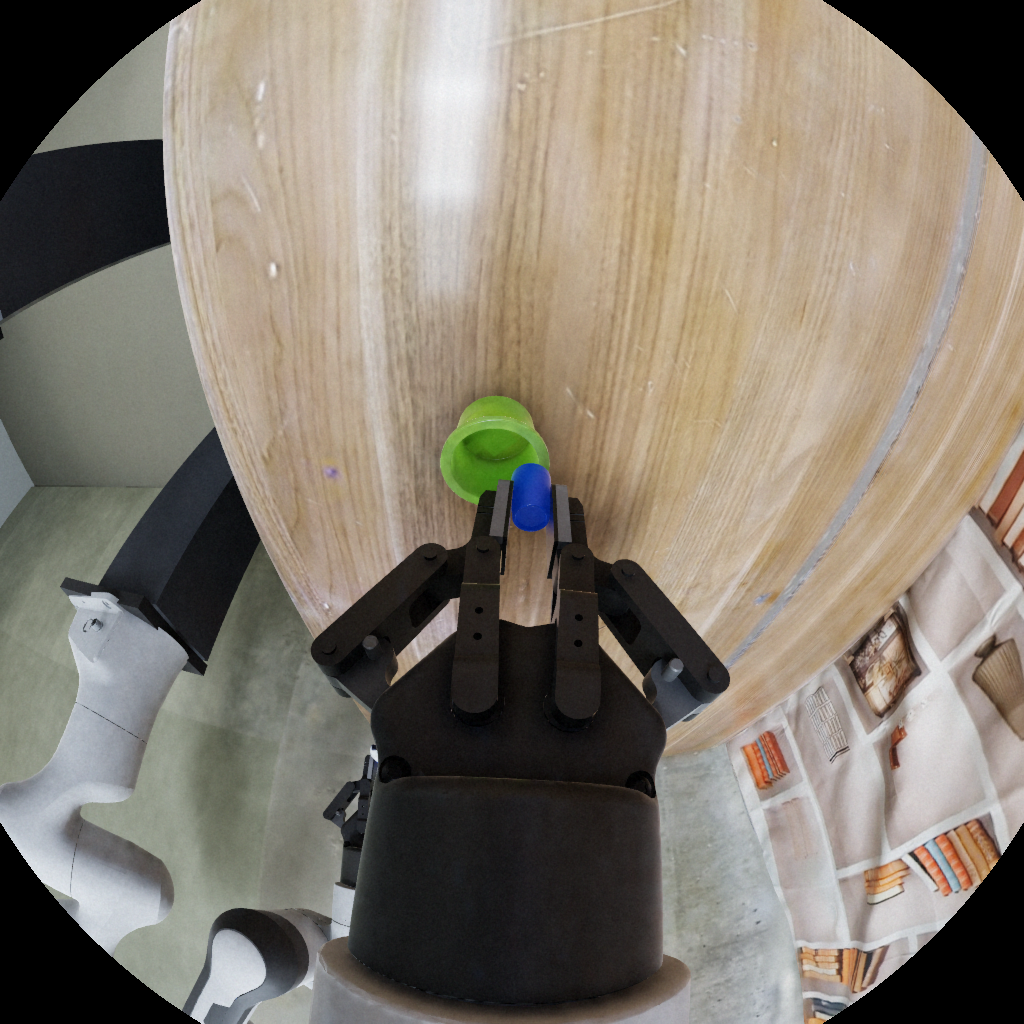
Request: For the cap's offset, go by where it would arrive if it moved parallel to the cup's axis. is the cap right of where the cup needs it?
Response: yes

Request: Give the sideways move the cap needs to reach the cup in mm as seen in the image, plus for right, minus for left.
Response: -16.8 mm

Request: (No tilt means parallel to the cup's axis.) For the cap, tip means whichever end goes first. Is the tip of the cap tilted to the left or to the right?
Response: The tip is tilted to the right.

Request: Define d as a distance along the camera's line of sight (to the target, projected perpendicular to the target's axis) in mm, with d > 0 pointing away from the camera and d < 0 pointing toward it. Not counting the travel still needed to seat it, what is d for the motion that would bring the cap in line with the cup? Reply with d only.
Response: -5.1
